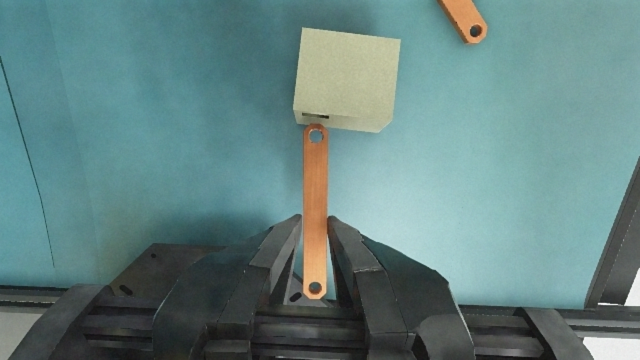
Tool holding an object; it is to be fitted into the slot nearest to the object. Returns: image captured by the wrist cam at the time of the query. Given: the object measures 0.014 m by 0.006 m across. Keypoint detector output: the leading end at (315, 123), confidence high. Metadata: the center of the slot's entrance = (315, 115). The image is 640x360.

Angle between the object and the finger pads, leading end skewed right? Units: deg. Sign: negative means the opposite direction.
-2

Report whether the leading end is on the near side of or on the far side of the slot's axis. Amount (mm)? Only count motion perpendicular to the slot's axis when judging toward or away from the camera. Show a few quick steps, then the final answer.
Leading end at (315, 123), slot at (315, 115)
Gap along the axis ≈ 2.4 mm
Pushed straight in, it lands at (316, 119)
Its miss has a component of 3.8 px to the far side
Scale that way ≈ 0.47 px/mm
Offset = 3.8 / 0.47 = 8.1 mm
Answer: 8.1 mm to the far side

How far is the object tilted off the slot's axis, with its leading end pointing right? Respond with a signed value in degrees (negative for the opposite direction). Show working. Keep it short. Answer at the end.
Leading end at (315, 123)
50 mm back along its center line: (315, 210)
If it were straight, that would be at (305, 211)
The difference has a component of 9.3 px right
At about 1.74 px/mm, that's 9.3 / 1.74 = 5.3 mm
Its back end leans asin(5.3 / 50) = 6° that way, so its leading end points left
Answer: -6

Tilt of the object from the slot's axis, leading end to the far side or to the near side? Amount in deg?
8° to the near side

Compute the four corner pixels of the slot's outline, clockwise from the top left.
(301, 112), (329, 115), (328, 118), (302, 115)

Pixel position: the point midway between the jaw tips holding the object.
(315, 214)

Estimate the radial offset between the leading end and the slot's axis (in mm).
8.3
